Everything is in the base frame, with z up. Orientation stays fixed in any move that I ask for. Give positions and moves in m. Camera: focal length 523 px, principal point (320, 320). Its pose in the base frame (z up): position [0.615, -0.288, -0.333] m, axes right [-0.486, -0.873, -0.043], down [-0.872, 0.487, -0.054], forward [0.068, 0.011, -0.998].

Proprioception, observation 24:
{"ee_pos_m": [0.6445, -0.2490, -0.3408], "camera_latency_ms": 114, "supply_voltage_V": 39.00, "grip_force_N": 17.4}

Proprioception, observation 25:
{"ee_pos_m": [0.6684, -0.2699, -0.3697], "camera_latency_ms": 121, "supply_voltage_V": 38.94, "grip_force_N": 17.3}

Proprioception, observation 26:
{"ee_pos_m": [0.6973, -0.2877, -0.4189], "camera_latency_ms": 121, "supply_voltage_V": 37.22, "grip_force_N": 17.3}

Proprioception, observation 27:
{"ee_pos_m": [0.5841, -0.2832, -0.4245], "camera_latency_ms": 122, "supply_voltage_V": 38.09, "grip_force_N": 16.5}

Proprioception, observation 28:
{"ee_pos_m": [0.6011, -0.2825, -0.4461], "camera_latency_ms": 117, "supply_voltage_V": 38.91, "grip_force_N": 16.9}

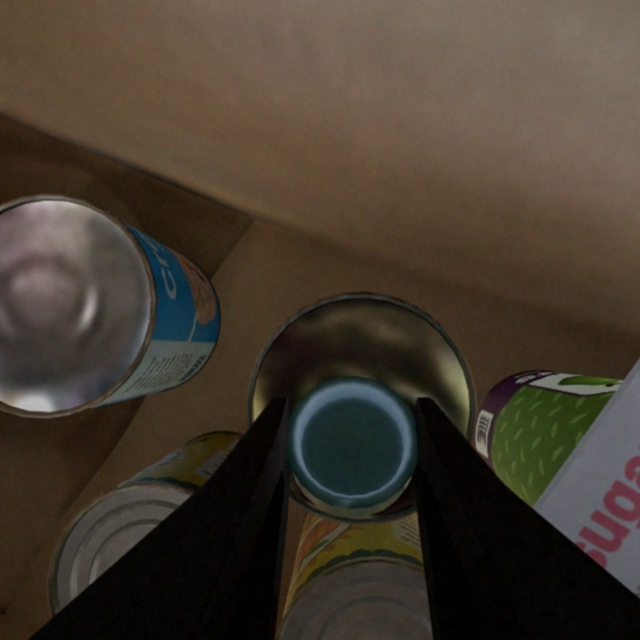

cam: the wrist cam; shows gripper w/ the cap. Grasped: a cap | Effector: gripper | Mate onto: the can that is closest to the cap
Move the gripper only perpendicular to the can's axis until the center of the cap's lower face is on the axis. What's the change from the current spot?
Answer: [0.0067, -0.0064, 0.0000]
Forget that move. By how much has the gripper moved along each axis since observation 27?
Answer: [0.0170, 0.0007, -0.0216]
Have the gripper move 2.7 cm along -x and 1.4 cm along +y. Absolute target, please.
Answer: [0.5741, -0.2685, -0.4461]
